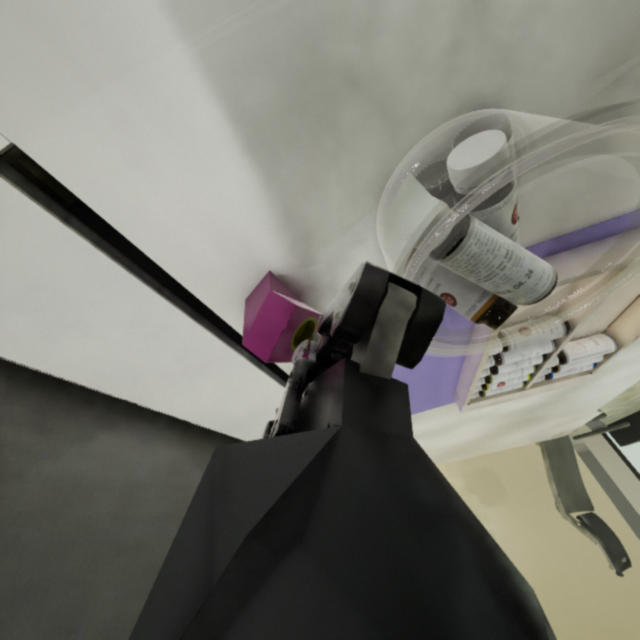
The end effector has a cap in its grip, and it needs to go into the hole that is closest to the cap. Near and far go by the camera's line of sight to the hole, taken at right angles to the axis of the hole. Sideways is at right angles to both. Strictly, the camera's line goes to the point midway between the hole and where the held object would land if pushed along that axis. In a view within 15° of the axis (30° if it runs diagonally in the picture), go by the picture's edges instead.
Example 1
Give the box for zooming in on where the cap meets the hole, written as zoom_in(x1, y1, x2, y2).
zoom_in(240, 290, 350, 400)
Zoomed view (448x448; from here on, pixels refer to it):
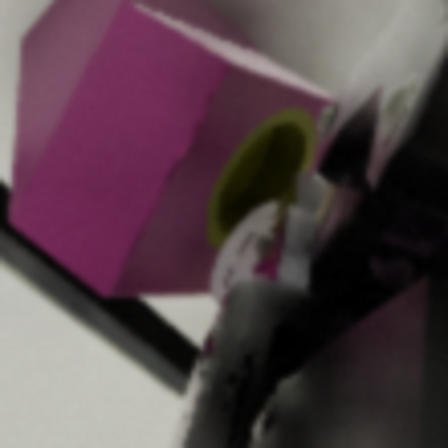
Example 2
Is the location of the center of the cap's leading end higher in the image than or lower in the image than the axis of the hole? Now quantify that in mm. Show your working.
Leading end at (251, 254), hole at (263, 181)
Gap along the axis ≈ 5.3 mm
Pushed straight in, it lands at (229, 238)
Its miss has a component of 66.6 px down in the image
Scale that way ≈ 5.77 px/mm
Offset = 66.6 / 5.77 = 11.5 mm
=> lower, 11.5 mm
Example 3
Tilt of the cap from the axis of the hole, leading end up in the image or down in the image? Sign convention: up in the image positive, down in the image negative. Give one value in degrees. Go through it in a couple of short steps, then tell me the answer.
Leading end at (251, 254)
10 mm back along its center line: (295, 283)
If it were straight, that would be at (295, 284)
The difference has a component of 0.9 px up in the image
At about 6.02 px/mm, that's 0.9 / 6.02 = 0.1 mm
Its rear end leans asin(0.1 / 10) = 1° that way, so its leading end points down in the image
=> -1
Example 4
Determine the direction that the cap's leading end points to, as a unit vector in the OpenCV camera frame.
[-0.77, -0.44, 0.46]
